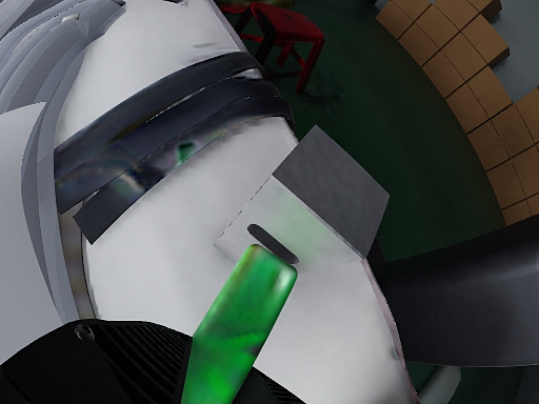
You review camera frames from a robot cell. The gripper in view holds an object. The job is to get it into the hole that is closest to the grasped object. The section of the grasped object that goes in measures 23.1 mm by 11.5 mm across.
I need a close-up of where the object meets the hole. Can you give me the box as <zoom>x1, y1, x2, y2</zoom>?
<zoom>90, 94, 400, 404</zoom>
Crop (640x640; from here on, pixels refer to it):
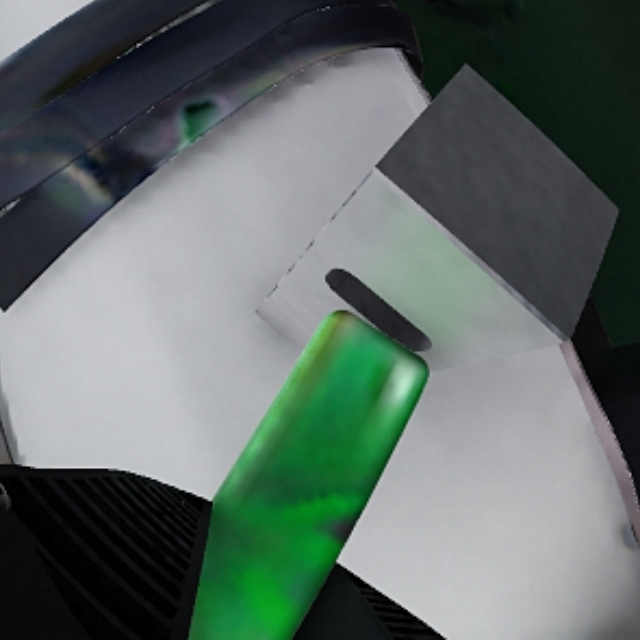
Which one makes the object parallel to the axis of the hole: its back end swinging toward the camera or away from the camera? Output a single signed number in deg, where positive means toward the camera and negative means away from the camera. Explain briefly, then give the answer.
Leading end at (381, 337)
50 mm back along its center line: (245, 568)
If it were straight, that would be at (224, 552)
The difference has a component of 2.7 px toward the camera
At about 0.98 px/mm, that's 2.7 / 0.98 = 2.8 mm
Its back end leans asin(2.8 / 50) = 3° that way, so its leading end points away from the camera
Answer: -3
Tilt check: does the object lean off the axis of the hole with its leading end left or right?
Left
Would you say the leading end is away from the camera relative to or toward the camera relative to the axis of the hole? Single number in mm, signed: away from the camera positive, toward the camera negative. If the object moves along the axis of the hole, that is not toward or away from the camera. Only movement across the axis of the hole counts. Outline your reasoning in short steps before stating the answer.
Leading end at (381, 337), hole at (377, 312)
Gap along the axis ≈ 2.2 mm
Pushed straight in, it lands at (387, 329)
Its miss has a component of 8.1 px away from the camera
Scale that way ≈ 1.95 px/mm
Offset = 8.1 / 1.95 = 4.2 mm
Answer: +4.2
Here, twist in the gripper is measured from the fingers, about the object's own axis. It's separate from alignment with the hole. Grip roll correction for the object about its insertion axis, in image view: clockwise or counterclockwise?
clockwise
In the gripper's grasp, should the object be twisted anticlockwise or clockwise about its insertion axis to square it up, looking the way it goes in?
Clockwise
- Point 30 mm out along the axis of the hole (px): (282, 443)
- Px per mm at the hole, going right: 5.3
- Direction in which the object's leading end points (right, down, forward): [0.45, -0.69, 0.56]
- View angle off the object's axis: 67 degrees
